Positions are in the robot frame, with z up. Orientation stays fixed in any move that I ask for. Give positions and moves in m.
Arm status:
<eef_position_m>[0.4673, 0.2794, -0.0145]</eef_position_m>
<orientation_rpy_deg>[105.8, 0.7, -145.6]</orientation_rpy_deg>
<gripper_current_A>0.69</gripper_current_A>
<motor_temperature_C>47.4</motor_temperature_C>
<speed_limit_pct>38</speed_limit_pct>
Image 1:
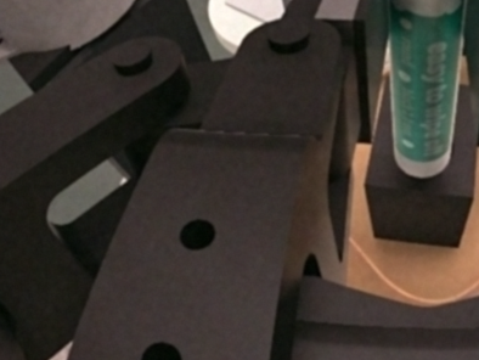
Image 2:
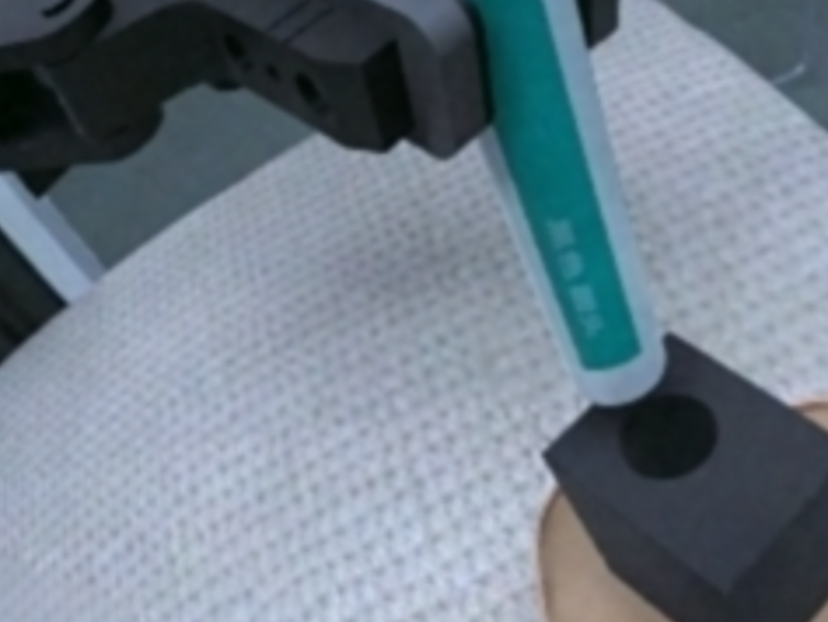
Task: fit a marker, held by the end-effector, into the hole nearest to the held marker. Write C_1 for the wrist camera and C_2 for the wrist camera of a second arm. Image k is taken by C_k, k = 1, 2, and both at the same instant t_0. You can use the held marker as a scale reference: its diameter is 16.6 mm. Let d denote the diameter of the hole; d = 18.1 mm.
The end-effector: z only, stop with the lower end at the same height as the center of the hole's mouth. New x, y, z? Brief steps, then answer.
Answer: Now at [0.4673, 0.2794, -0.0145]
Move by [0.0000, 0.0000, -0.0123]
x: 0.4673 + 0.0000 = 0.4673
y: 0.2794 + 0.0000 = 0.2794
z: -0.0145 - 0.0123 = -0.0268
Answer: [0.4673, 0.2794, -0.0268]
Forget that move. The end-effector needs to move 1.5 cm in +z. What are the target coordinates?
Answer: [0.4673, 0.2794, 0.0005]
